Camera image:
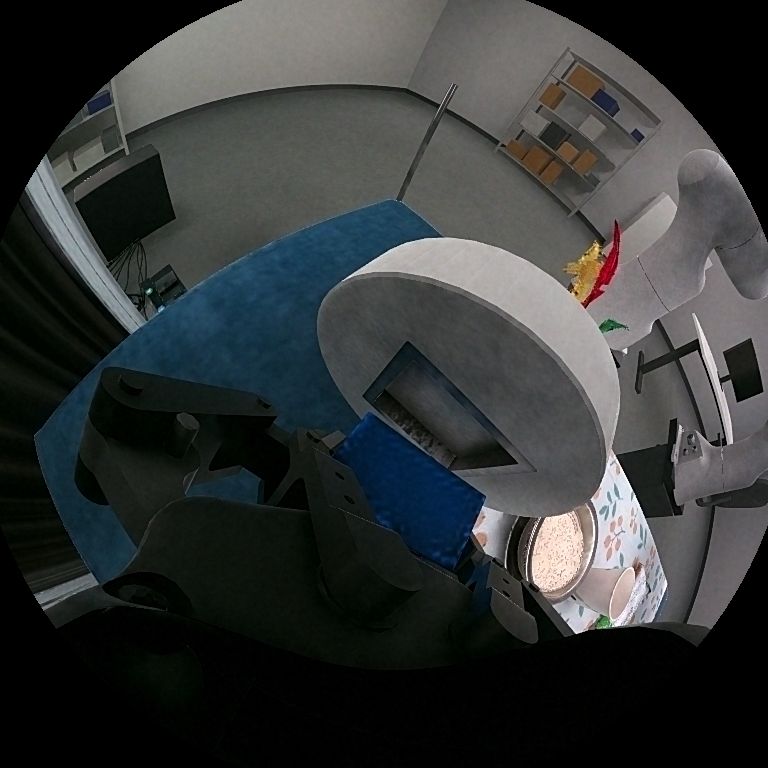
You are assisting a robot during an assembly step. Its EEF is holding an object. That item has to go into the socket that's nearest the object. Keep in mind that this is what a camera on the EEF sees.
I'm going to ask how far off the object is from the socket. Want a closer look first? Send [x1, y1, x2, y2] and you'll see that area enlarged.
[280, 310, 570, 600]
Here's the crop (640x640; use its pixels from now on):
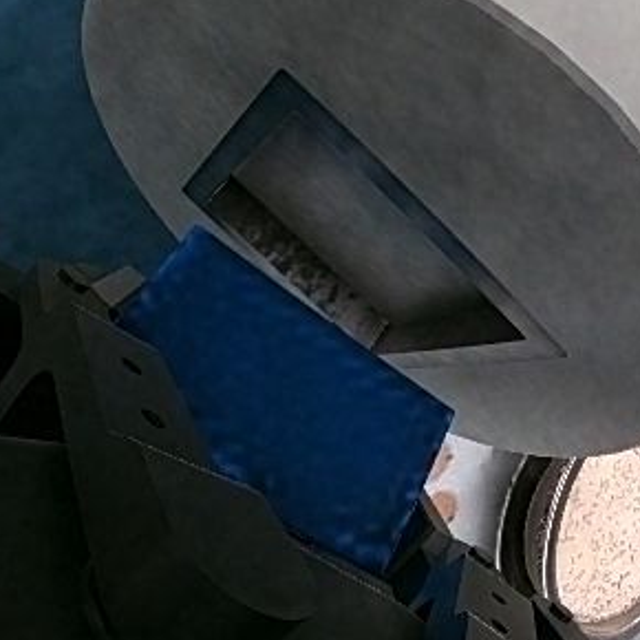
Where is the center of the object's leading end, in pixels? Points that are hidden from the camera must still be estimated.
(269, 364)
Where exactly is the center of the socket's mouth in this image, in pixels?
(343, 261)
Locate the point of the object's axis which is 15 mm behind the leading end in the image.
(236, 416)
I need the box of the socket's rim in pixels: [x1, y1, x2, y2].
[203, 108, 528, 355]
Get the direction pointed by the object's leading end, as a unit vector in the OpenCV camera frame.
[0.51, -0.62, 0.60]
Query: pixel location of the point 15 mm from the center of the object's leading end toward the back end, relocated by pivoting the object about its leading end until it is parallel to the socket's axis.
(228, 414)
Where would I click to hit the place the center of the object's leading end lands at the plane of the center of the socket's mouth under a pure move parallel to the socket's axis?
(336, 278)
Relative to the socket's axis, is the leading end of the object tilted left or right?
Left
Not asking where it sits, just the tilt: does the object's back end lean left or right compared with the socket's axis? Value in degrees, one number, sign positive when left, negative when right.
-6
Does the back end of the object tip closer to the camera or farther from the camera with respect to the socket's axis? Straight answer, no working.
Closer
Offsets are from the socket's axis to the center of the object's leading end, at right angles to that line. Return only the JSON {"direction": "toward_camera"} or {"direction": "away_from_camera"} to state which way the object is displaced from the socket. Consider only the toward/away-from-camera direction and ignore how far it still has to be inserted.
{"direction": "away_from_camera"}
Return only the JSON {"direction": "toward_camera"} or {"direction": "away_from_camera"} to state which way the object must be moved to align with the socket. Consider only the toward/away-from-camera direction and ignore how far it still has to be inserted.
{"direction": "toward_camera"}
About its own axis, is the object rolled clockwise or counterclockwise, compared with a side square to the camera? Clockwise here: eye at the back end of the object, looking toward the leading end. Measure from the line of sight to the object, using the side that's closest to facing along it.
Clockwise
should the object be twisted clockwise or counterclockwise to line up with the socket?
clockwise
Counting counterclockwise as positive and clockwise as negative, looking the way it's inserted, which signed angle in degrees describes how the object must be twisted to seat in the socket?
-6°
